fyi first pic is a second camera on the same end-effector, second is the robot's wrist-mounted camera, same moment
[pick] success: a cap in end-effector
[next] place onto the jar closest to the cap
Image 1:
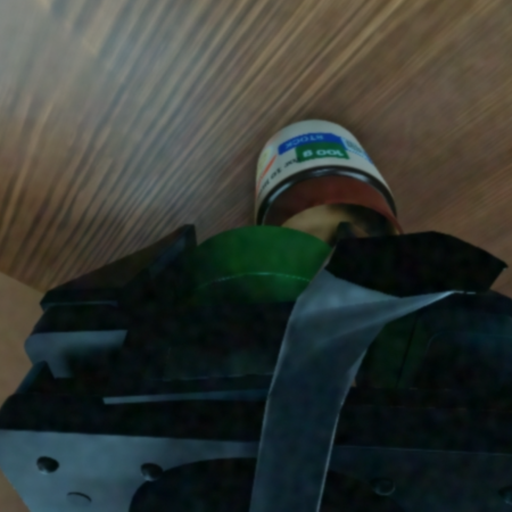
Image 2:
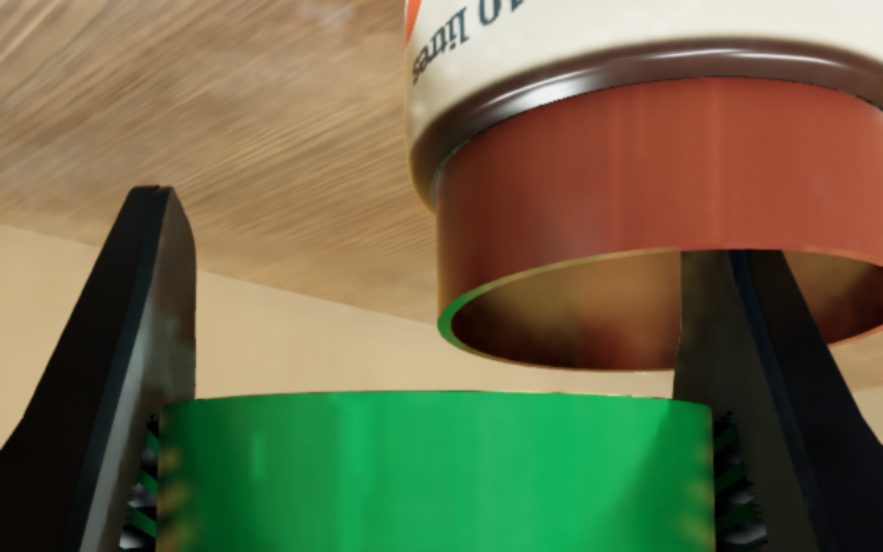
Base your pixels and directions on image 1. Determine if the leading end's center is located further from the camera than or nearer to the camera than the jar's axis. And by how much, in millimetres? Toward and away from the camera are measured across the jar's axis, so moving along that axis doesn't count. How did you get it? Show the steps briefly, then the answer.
Image 1: leading end at [263, 282], jar at [332, 256]
Image 2: leading end at [436, 411], jar at [671, 322]
Let g be the gap along the axis, d the offset away from image 1's camera, and s the offset to the right in image 1
s ≈ -30.0 mm
In image 1 it looks 4.7 mm out along the axis: 0.71 g + 0.7 d + 0.1 s = 4.7
In image 2 it looks 9.1 mm out along the axis: 0.97 g + 0.25 d + 0.03 s = 9.1
Solving: g = 10.1 mm, d = 0.7 mm
Answer: 0.7 mm further
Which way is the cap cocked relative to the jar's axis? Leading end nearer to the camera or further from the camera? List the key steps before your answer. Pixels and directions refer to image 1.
Leading end at [263, 282]
10 mm back along its center line: [263, 304]
If it were straight, that would be at [264, 302]
The difference has a component of 2.0 px further from the camera
At about 1.73 px/mm, that's 2.0 / 1.73 = 1.2 mm
Its rear end leans asin(1.2 / 10) = 7° that way, so its leading end points nearer to the camera
Answer: Nearer
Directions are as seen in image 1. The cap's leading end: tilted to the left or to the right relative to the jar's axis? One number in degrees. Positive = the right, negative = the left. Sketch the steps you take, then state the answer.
Leading end at [263, 282]
10 mm back along its center line: [263, 304]
If it were straight, that would be at [264, 302]
The difference has a component of 0.6 px to the left
At about 2.54 px/mm, that's 0.6 / 2.54 = 0.2 mm
Its rear end leans asin(0.2 / 10) = 1° that way, so its leading end points to the right
Answer: +1
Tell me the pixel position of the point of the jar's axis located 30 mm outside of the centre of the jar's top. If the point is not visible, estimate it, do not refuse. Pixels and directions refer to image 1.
[349, 317]
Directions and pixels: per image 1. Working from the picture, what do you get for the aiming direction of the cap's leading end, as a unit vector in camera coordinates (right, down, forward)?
[0.07, -0.62, 0.78]
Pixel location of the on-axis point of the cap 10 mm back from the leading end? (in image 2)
[436, 493]
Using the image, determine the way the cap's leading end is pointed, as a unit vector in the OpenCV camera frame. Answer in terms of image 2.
[0.00, -0.98, 0.19]
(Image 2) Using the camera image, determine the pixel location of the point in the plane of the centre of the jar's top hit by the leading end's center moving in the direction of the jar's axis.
[435, 332]
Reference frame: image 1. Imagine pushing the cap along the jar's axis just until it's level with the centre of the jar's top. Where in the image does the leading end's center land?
[263, 264]
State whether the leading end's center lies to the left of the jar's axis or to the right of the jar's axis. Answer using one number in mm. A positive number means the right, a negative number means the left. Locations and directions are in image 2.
-30.0
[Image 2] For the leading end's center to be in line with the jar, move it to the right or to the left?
Right
